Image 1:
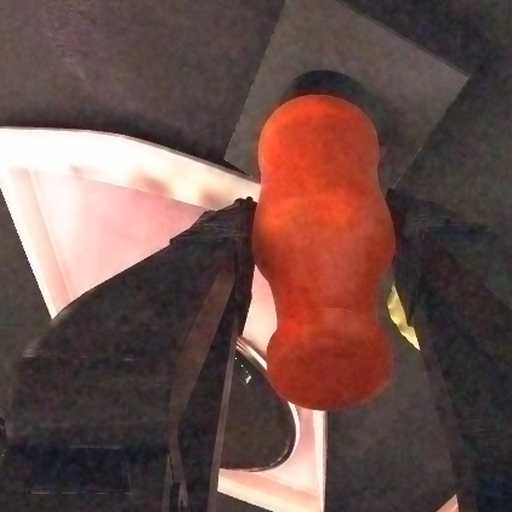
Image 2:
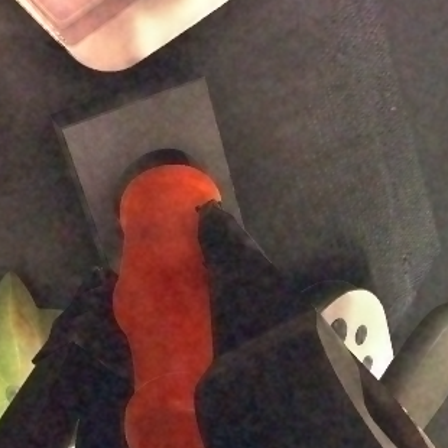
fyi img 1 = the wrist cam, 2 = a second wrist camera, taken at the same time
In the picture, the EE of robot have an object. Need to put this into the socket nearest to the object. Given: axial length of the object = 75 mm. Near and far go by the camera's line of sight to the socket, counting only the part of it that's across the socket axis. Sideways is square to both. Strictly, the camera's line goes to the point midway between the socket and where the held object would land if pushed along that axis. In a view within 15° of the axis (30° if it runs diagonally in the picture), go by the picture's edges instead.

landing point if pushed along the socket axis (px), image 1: (330, 126)
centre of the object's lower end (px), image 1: (318, 143)
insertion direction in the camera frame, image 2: [-0.37, -0.18, 0.91]
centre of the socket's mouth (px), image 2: (161, 195)
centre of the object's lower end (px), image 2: (171, 203)
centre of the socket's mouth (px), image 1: (332, 124)
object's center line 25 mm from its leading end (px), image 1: (321, 200)
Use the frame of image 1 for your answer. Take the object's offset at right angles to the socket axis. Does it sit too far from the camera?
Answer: Yes.
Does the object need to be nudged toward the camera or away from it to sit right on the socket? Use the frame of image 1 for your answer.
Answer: Toward it
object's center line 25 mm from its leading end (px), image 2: (173, 258)
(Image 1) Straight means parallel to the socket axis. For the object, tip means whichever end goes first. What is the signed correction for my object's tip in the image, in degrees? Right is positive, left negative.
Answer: 20°
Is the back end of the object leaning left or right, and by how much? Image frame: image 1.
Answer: Right, 20°
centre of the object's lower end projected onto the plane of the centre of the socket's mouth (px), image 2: (161, 193)
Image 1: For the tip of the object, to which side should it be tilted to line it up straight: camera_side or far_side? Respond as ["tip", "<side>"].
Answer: ["tip", "camera_side"]
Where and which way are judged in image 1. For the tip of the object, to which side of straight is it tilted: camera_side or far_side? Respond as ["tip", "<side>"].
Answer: ["tip", "far_side"]
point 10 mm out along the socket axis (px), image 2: (172, 206)
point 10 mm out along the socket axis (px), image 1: (318, 143)
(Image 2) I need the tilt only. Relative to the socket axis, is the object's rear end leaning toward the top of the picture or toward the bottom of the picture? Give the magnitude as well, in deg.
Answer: 15° down
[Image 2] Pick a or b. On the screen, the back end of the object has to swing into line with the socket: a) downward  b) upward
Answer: b
